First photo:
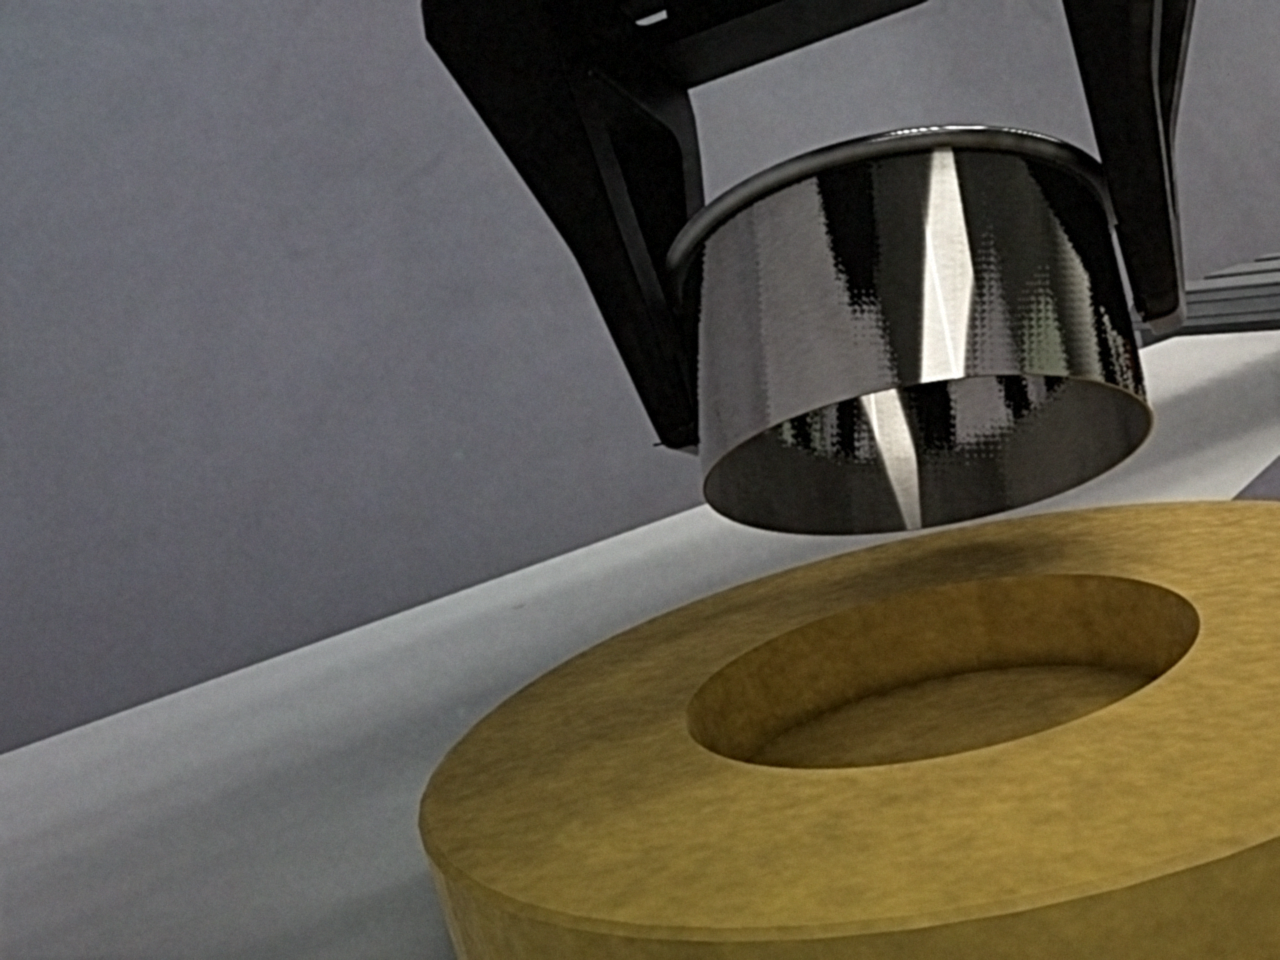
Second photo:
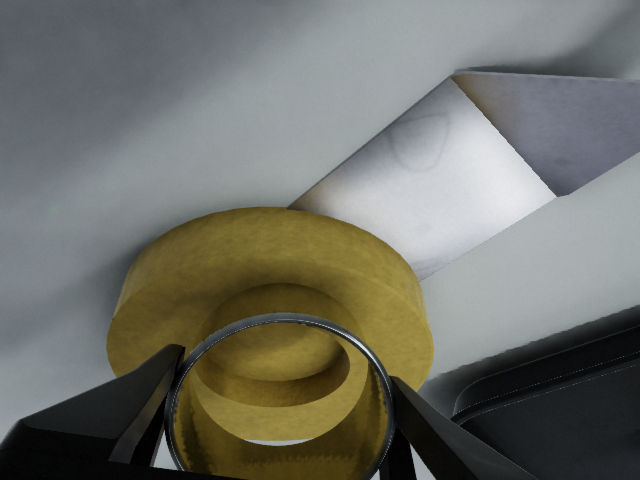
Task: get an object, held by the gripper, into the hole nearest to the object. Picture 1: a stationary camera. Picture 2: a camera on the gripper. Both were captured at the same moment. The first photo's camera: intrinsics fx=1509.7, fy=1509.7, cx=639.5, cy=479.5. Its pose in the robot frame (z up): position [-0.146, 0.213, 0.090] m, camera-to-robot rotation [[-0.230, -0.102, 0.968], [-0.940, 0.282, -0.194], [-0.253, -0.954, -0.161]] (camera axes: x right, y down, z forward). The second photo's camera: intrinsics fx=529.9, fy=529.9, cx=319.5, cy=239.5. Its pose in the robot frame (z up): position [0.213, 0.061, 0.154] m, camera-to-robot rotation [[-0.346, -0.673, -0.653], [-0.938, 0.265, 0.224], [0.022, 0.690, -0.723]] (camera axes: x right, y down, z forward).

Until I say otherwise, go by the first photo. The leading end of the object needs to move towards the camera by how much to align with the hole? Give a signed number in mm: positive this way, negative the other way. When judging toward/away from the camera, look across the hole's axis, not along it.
30.3

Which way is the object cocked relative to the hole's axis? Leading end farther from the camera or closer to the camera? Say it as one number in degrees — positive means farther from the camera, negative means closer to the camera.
-30

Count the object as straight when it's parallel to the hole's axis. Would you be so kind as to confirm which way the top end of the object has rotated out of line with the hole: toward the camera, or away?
Away
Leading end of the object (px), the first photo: (924,465)
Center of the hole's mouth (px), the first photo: (932,659)
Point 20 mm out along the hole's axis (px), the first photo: (897,513)
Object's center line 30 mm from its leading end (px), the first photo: (892,283)
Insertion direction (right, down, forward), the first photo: [0.25, 0.95, 0.16]
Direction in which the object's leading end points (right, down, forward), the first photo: [0.10, 0.94, -0.34]
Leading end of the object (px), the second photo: (280,367)
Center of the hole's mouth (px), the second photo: (272,368)
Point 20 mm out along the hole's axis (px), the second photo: (270,411)
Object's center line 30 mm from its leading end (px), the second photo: (282,413)
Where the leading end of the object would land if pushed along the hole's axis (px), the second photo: (282,325)
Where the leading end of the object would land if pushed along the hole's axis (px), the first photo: (952,589)

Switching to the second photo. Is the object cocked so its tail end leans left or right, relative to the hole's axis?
Right
